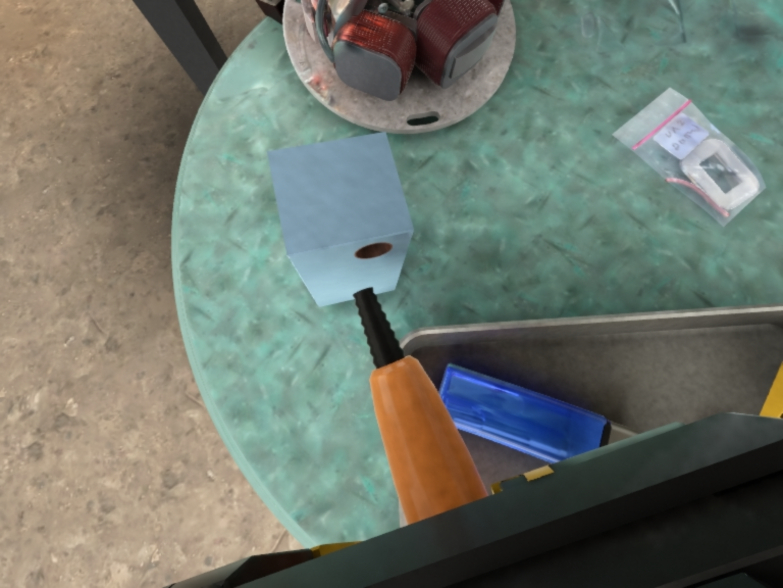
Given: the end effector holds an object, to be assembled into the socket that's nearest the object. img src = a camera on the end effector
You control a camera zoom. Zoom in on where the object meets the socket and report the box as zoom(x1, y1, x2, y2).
zoom(210, 220, 410, 420)
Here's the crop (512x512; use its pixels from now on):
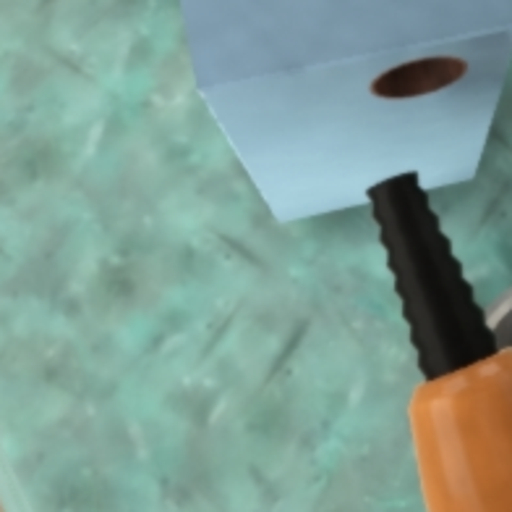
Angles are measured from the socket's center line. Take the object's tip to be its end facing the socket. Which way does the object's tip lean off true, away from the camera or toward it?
Toward
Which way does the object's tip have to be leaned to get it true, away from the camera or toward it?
Away
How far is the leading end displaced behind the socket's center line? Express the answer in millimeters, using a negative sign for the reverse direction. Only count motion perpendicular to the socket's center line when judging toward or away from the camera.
-2
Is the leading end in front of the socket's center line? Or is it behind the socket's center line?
in front
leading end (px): (390, 179)
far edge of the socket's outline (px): (421, 94)
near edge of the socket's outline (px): (416, 61)
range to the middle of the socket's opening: 11.0 cm
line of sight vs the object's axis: 79°
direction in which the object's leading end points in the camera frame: [-0.37, -0.92, 0.15]
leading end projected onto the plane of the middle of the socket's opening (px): (367, 84)
